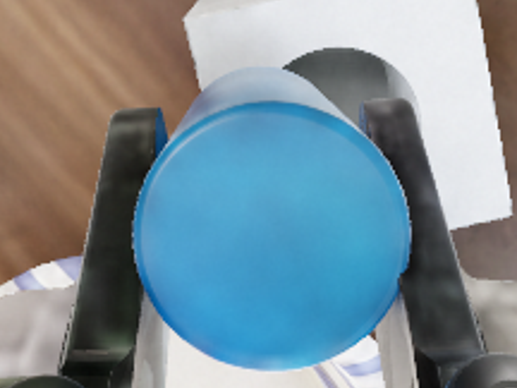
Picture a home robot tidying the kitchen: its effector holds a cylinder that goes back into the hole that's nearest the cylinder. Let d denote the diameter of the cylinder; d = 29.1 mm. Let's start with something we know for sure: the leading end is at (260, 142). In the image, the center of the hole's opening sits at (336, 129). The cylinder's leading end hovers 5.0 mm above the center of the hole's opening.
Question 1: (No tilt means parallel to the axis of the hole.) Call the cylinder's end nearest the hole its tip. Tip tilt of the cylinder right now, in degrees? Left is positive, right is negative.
+1.9°
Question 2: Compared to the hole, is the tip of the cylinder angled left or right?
Left.
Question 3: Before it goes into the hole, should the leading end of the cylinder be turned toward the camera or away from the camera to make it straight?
toward
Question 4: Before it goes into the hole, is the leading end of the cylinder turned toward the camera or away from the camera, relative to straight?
away
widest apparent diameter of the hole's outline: 169 px
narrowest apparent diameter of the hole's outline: 160 px
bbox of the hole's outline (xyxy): [253, 47, 421, 208]
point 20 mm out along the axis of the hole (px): (351, 161)
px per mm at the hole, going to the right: 5.2
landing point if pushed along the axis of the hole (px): (259, 135)
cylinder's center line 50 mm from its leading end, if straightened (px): (265, 261)
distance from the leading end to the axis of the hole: 14.9 mm
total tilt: 6.5°
